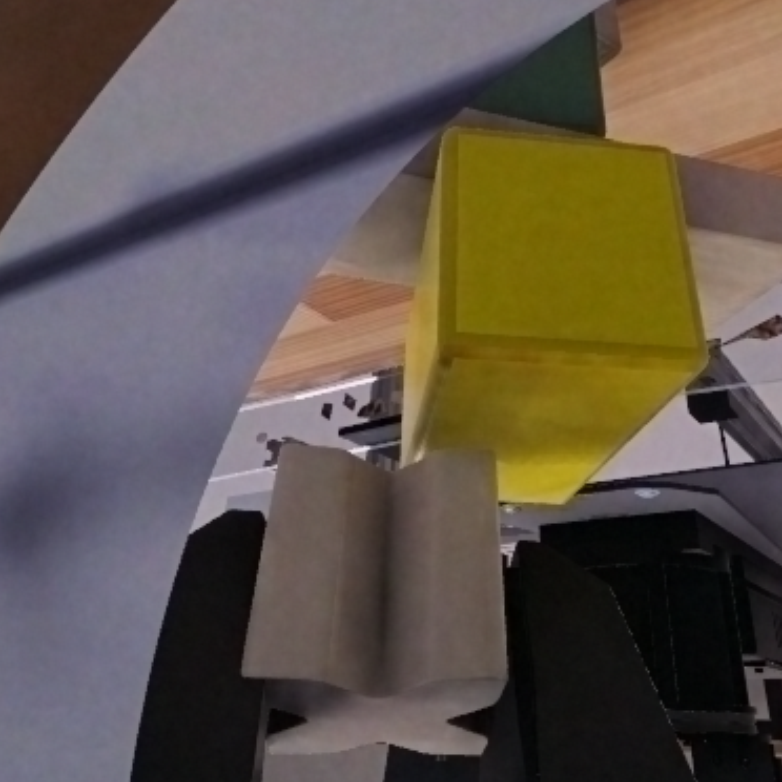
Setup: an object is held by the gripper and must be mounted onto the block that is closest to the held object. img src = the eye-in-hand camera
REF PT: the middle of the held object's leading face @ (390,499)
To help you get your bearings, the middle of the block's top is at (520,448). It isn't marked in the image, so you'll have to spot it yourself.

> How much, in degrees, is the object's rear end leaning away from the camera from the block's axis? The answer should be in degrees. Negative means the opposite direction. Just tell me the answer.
-15
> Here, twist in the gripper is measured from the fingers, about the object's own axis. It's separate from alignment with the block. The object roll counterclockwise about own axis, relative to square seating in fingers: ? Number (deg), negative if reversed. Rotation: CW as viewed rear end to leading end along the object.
5
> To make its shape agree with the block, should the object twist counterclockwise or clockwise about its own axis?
Clockwise
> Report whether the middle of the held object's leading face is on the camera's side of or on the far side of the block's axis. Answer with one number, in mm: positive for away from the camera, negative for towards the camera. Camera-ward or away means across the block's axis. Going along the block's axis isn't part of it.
-3.5
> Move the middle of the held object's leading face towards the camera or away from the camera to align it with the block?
Away
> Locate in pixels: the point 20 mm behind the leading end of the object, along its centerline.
(380,674)
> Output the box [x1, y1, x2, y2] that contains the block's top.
[398, 349, 715, 506]
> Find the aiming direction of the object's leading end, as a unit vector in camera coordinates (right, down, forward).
[-0.01, -0.69, 0.73]
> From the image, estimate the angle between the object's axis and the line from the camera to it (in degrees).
61 degrees
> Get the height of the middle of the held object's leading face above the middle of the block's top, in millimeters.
7.8 mm
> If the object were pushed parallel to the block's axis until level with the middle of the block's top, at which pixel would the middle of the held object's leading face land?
(393,438)
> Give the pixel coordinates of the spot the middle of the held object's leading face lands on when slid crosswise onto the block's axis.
(522,508)
